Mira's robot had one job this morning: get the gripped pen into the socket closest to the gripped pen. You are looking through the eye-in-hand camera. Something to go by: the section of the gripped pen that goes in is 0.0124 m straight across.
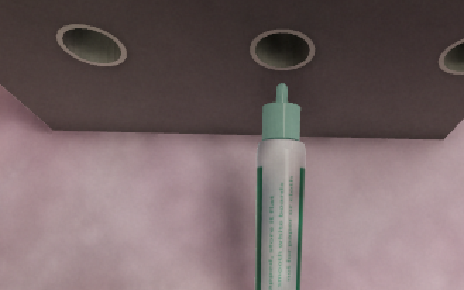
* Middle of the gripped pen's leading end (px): (282, 83)
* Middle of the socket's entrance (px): (282, 51)
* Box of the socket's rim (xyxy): [255, 32, 309, 67]
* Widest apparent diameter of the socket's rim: 55 px
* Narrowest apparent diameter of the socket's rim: 35 px
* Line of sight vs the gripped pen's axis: 73°
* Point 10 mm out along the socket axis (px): (281, 82)
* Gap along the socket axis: 7 mm
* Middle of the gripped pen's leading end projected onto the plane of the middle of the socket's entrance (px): (282, 62)
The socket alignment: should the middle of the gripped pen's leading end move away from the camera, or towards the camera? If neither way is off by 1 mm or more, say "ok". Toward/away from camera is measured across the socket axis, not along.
Towards
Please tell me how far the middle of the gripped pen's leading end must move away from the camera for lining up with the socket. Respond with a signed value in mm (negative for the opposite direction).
-6
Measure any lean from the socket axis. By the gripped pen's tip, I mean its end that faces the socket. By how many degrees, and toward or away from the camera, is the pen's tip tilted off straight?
13 degrees, toward the camera.
